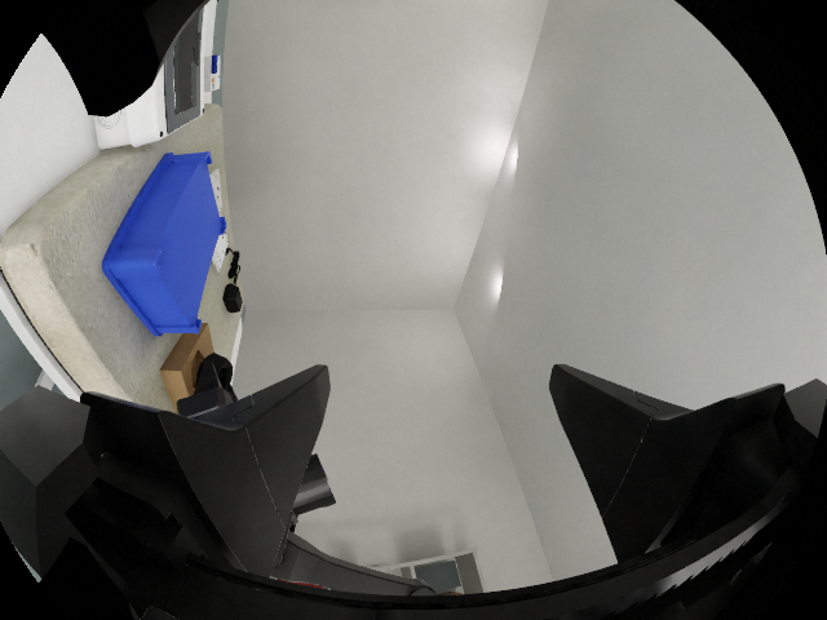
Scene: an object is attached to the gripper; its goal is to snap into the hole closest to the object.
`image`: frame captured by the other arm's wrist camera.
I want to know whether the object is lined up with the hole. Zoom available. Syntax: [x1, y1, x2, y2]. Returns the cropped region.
[150, 300, 280, 430]
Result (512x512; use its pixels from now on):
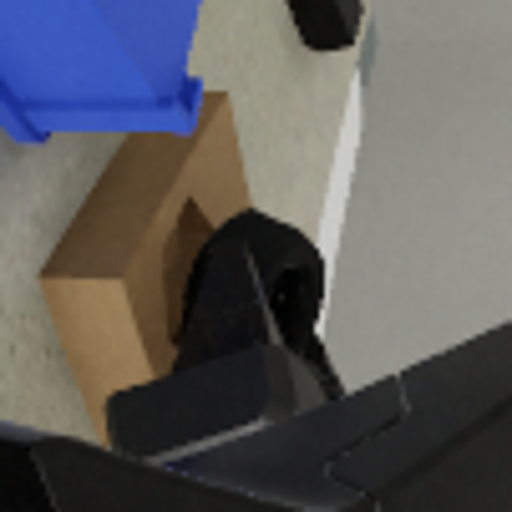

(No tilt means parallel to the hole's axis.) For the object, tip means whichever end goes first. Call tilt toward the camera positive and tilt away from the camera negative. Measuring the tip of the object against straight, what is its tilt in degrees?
-13°

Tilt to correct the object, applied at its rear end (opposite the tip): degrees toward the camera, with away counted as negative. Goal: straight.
-13°

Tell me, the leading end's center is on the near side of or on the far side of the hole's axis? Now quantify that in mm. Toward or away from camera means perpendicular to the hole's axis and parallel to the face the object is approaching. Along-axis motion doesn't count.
Hard to tell from this view: probably between 18.0 mm to the near side and 4.0 mm to the far side. I'd look again from closer, or from another side.
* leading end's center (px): (226, 282)
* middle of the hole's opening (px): (193, 284)
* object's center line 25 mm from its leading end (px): (277, 307)
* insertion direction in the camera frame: [-0.96, 0.00, -0.27]
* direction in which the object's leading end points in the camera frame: [-0.96, -0.29, 0.02]
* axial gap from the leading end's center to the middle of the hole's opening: 13.5 mm
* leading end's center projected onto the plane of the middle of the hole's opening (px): (194, 281)
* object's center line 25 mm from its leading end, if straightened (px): (286, 283)
